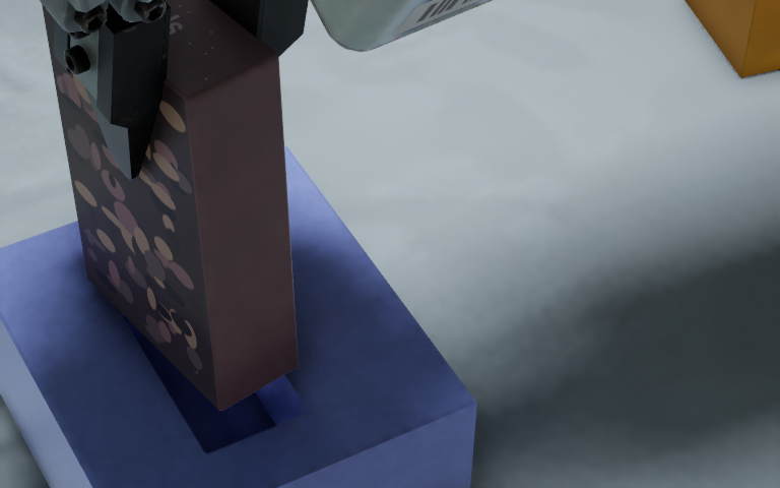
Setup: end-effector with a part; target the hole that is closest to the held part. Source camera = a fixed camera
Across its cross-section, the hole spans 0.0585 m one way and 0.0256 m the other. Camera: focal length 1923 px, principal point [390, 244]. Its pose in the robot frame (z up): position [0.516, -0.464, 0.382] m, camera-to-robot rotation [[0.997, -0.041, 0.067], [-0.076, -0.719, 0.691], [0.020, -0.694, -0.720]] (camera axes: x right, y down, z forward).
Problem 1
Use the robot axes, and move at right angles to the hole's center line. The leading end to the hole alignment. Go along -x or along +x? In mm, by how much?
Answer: +x, 2 mm

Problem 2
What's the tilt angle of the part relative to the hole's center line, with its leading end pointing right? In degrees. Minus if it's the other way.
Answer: 1

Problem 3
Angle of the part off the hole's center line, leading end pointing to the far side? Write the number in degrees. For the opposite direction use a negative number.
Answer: -3

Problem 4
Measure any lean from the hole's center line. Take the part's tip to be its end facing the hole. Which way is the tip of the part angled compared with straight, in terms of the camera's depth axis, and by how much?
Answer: Toward the camera, 3°

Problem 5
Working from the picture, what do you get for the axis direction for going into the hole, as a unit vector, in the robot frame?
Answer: [0.00, 0.00, -1.00]

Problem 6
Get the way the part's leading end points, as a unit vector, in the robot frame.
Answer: [0.03, -0.05, -1.00]

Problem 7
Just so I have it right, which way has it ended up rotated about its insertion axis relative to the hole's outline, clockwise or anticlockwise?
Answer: Anticlockwise

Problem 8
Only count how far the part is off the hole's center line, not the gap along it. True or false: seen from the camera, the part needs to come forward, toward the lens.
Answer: True

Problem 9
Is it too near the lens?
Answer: No

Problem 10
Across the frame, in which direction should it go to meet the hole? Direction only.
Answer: right

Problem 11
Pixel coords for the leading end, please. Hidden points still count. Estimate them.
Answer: [190, 322]

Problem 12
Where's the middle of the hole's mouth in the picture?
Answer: [202, 344]

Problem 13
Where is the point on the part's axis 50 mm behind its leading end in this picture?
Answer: [171, 158]

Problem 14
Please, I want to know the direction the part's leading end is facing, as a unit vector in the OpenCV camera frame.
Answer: [0.01, 0.73, 0.69]

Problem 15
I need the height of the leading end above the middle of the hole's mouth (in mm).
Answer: 4 mm

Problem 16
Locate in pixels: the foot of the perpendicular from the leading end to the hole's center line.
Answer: [201, 334]

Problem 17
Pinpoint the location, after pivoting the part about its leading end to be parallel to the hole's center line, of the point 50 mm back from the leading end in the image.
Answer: [177, 165]

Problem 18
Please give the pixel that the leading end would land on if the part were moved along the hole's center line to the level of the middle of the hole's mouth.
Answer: [191, 332]
